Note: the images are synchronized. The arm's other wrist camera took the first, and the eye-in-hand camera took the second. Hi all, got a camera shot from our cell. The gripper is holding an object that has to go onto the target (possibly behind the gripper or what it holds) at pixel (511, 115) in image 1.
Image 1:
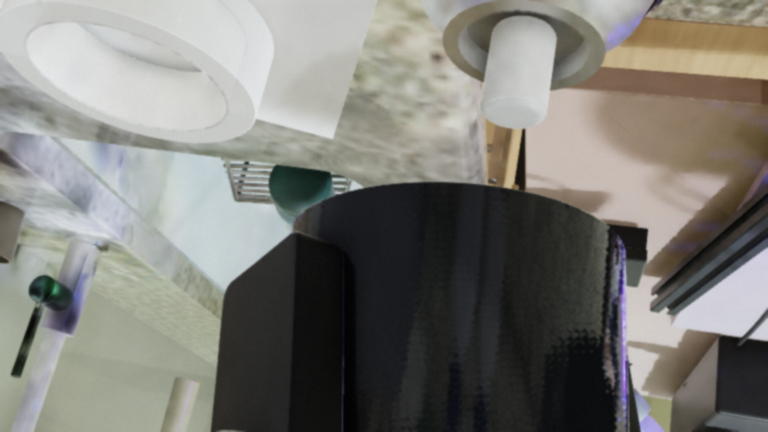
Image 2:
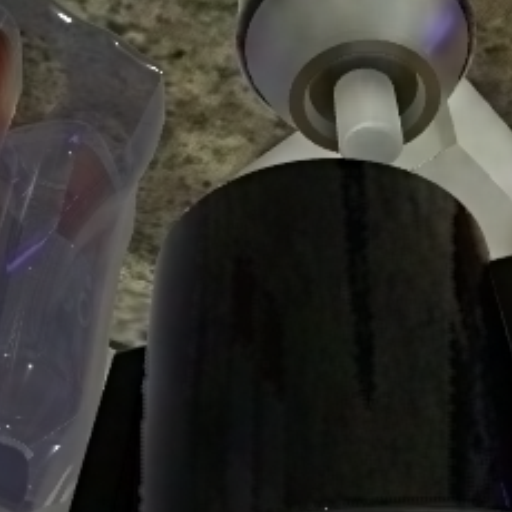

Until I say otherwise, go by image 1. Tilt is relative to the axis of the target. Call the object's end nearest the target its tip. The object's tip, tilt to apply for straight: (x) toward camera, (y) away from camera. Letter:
x
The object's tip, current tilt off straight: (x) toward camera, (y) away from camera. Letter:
y
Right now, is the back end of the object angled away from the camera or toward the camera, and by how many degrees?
Toward the camera, 2.5 degrees
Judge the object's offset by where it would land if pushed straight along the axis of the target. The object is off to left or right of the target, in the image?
Left
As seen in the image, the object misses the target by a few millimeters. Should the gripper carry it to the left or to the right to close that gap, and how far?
To the right, 5.7 mm
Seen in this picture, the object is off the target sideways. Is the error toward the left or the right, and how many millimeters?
Toward the left, 5.7 mm
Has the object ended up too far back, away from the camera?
No
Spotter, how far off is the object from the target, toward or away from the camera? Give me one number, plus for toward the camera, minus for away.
+8.1 mm
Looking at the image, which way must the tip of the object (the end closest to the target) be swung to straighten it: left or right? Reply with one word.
right
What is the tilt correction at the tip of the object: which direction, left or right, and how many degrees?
Right, 6.1°
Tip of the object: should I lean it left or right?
Right.
